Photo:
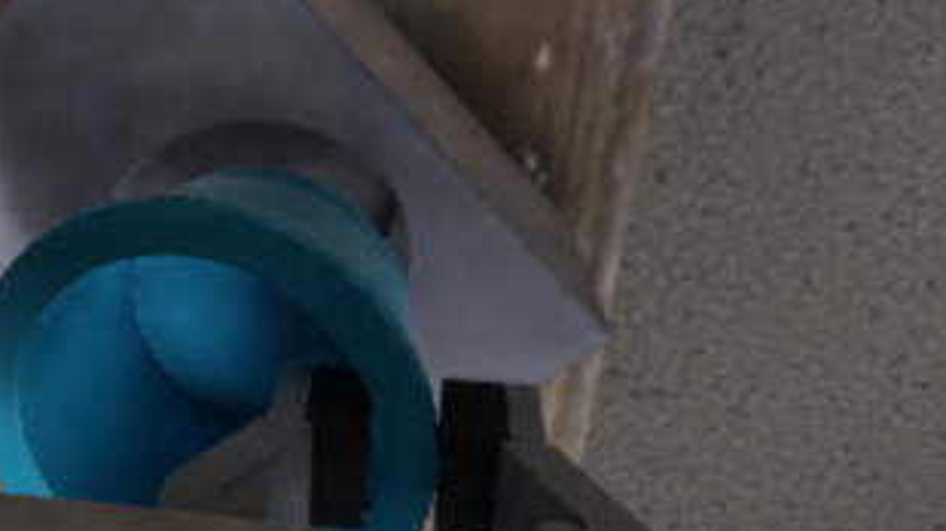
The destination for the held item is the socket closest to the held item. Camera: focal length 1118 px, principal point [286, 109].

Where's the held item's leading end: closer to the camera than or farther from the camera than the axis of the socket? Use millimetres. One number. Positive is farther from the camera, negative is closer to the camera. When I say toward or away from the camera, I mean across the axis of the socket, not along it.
-5.2

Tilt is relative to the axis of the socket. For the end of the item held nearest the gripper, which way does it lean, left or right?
left

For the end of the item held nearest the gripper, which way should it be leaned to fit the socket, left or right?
right

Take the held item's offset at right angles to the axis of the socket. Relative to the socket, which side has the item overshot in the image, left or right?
Right

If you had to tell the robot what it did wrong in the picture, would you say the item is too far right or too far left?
I'd say it's too far right.

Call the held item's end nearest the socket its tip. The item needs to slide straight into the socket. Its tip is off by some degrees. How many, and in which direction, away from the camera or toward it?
9.0 degrees, away from the camera.
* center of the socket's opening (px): [254, 258]
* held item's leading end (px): [265, 302]
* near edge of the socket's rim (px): [257, 120]
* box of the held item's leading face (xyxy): [129, 167, 408, 429]
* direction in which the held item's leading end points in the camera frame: [0.25, -0.30, 0.92]
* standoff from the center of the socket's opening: 21.8 mm
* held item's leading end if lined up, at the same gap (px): [252, 324]
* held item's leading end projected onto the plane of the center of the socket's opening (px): [266, 237]
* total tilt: 17.5°
